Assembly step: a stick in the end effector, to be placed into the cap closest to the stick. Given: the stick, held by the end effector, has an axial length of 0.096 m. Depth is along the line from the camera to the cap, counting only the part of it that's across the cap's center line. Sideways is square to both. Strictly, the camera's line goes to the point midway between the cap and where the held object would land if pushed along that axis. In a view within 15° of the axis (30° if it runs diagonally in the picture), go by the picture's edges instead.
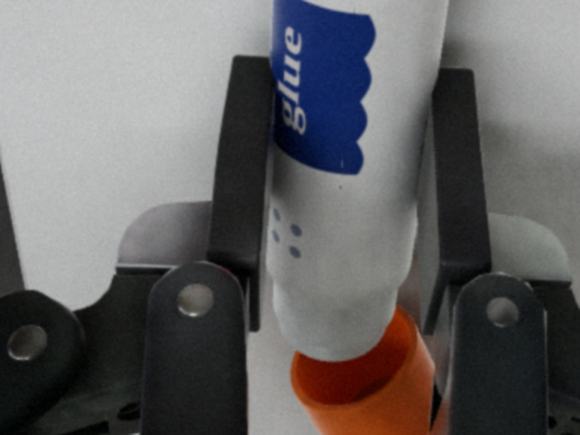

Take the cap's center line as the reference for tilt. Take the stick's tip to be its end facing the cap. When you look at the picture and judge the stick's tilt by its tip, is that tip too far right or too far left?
The tip is too far left.
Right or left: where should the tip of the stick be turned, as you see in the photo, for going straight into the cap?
right
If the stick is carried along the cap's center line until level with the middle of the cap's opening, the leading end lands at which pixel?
(352, 352)
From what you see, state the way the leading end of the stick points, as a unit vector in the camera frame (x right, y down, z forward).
[-0.10, 0.84, 0.53]
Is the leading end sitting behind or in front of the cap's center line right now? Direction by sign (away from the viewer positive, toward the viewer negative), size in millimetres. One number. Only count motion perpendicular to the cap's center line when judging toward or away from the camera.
0
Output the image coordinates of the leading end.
(333, 316)
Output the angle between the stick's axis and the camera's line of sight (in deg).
41
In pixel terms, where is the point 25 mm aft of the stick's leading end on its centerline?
(341, 221)
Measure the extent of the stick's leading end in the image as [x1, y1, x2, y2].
[279, 276, 386, 361]
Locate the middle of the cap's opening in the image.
(352, 352)
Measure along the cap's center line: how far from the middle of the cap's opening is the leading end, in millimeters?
11 mm
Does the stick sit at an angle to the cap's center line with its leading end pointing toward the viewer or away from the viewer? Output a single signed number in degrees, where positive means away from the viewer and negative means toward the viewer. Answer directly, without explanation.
12
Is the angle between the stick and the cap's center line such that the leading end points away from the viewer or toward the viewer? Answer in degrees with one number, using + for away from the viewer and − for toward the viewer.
12
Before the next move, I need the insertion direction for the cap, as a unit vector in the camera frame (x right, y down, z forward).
[0.32, 0.82, 0.48]
